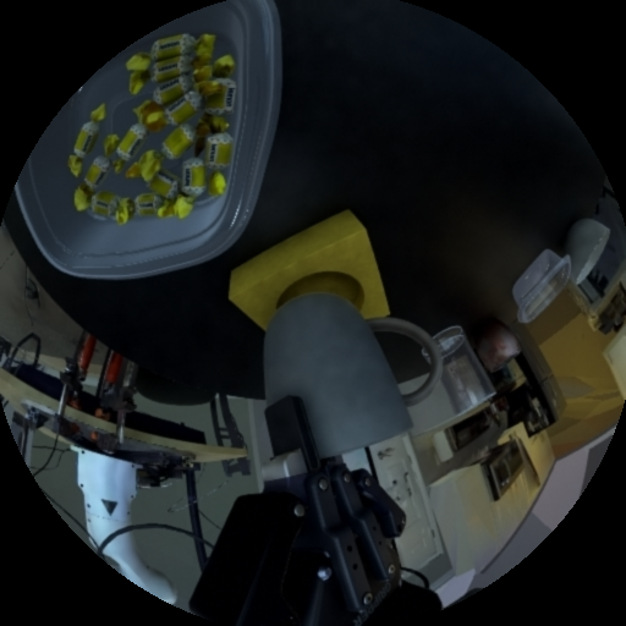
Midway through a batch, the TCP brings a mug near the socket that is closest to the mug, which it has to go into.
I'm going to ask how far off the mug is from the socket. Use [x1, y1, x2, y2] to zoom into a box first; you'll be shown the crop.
[130, 220, 400, 490]
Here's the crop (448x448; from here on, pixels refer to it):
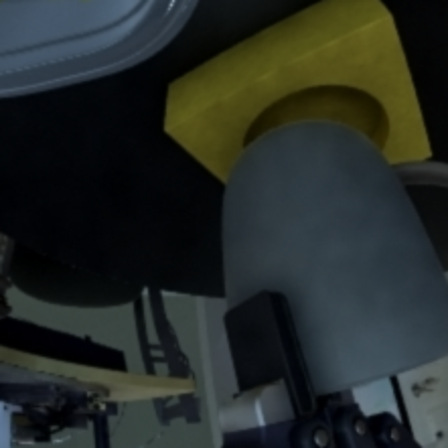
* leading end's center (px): (300, 164)
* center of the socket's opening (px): (318, 145)
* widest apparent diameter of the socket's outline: 151 px
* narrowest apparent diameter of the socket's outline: 101 px
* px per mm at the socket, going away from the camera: 1.2
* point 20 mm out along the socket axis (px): (327, 175)
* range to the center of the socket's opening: 19.4 cm
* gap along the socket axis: 11.8 mm
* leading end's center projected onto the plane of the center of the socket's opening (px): (296, 146)

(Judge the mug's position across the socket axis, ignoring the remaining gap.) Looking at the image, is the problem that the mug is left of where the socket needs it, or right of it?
It's left of it.

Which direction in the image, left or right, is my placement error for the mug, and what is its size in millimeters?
Left, 11.3 mm

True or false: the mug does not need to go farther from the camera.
False

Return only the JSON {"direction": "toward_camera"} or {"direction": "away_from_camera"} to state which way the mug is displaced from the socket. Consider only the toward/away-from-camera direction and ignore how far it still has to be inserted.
{"direction": "toward_camera"}

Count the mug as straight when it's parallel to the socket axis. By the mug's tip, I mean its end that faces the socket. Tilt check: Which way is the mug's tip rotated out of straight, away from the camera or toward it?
The tip is rotated 3° toward the camera.

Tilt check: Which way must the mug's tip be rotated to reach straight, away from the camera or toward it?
The tip must be rotated 3° away from the camera.

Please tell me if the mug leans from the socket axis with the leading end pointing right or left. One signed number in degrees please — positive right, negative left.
-1
